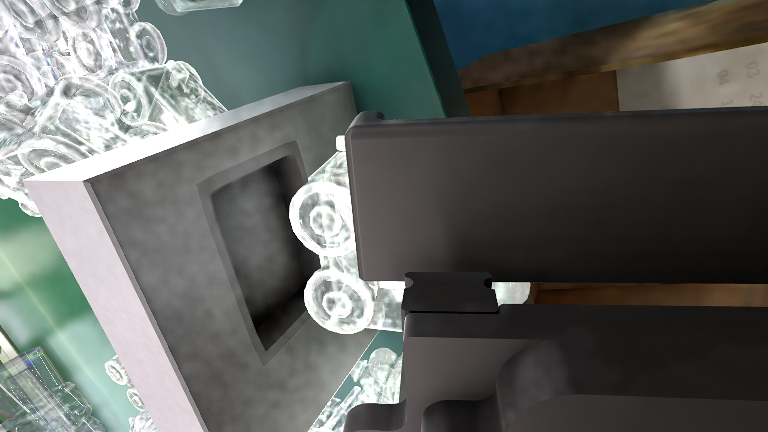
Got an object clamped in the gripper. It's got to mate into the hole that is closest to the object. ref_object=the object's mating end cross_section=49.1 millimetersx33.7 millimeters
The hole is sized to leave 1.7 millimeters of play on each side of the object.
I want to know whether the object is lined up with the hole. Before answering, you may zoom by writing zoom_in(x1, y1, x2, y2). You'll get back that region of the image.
zoom_in(110, 30, 450, 370)
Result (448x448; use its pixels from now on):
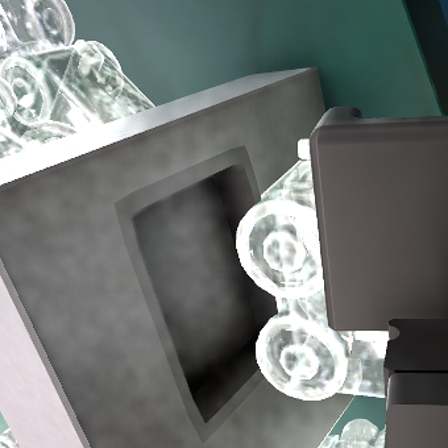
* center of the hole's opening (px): (223, 287)
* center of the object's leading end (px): (271, 271)
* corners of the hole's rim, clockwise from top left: (126, 217), (243, 156), (290, 336), (203, 427)
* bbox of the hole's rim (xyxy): [126, 156, 290, 427]
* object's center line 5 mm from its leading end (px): (291, 272)
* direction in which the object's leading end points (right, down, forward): [-0.98, -0.02, 0.21]
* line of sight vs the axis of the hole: 49°
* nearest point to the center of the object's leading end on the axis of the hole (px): (253, 290)
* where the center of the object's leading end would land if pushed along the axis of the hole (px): (242, 269)
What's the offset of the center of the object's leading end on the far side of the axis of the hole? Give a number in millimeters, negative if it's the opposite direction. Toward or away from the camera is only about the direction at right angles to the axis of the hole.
6
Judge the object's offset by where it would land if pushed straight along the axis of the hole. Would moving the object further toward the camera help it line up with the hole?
Yes
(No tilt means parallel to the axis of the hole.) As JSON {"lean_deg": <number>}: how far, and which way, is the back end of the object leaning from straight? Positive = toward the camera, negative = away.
{"lean_deg": -16}
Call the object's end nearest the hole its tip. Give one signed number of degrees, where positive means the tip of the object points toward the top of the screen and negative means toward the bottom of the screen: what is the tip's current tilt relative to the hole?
-3
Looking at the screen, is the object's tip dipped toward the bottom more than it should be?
Yes
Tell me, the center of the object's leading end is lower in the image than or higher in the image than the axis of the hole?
higher
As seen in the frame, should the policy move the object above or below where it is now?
Below
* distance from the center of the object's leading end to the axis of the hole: 8 mm
